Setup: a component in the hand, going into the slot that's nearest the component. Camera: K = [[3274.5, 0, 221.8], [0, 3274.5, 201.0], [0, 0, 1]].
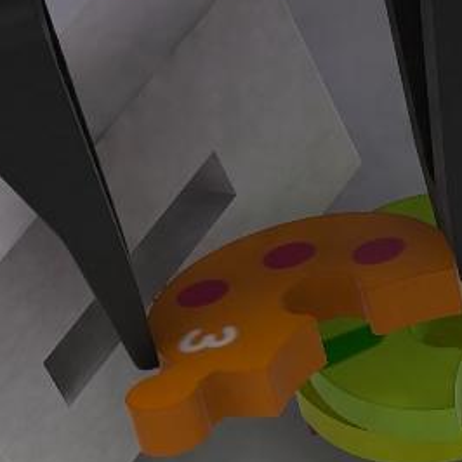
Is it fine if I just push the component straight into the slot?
Not yet. Swing the component's tail end 3° up in the image and 6° away from the camera, pivoting on its leading end. Roll it 14° counterclockwise, as seen from its tail end. Then guide it straight in.
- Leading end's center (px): (200, 283)
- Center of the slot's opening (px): (142, 276)
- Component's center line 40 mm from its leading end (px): (376, 329)
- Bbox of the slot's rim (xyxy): [42, 149, 237, 407]
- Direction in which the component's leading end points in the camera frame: [-0.67, -0.15, 0.72]
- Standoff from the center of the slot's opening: 12.2 mm
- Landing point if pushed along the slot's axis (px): (144, 273)
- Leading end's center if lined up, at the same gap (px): (199, 286)
